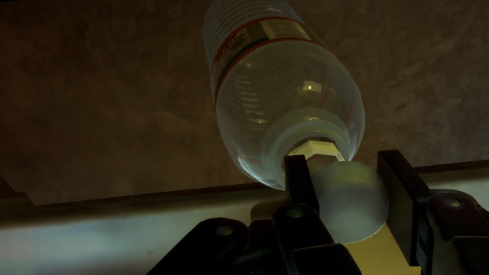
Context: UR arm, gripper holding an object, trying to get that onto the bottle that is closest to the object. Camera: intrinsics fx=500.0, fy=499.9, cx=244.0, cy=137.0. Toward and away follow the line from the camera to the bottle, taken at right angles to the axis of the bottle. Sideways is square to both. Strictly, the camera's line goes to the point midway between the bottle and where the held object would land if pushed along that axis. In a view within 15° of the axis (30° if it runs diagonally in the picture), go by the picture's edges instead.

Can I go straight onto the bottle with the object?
Not yet. Swing the object's rear end 7° to the right, pivoting on its leading end. Move the object 4.5 mm to the left and 3.1 mm nearer to the camera. Then slide it straight on.
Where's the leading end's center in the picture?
(342, 194)
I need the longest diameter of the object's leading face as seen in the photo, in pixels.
83 px
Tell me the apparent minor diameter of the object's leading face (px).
64 px
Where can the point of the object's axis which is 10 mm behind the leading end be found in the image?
(347, 213)
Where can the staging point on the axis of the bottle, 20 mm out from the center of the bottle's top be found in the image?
(335, 210)
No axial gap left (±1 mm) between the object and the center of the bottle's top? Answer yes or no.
No
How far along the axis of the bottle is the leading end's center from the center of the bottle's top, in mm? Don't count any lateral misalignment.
10.5 mm
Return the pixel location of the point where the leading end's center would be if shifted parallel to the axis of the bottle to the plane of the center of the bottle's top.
(333, 177)
